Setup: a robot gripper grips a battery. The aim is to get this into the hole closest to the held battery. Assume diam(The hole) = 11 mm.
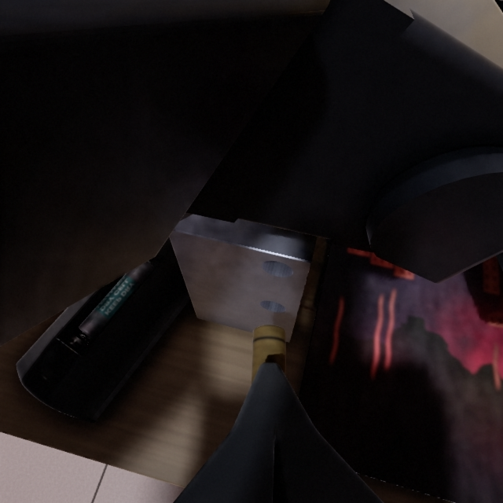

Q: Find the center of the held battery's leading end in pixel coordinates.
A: (269, 327)
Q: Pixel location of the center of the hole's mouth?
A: (277, 269)
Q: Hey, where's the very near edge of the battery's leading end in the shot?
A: (270, 320)
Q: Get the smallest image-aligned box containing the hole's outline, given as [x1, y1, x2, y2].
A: [261, 260, 293, 277]
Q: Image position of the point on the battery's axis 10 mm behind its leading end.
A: (268, 358)
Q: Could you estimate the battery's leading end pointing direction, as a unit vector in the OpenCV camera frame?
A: [0.03, -0.84, 0.54]
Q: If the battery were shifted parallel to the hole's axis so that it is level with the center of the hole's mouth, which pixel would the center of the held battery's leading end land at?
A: (283, 272)
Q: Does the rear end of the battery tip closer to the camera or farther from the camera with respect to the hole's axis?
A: Closer
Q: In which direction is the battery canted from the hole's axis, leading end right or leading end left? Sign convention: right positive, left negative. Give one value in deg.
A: -13
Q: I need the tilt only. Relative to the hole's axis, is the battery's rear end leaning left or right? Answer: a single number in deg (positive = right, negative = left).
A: 13
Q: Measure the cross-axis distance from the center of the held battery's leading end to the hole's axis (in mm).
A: 3
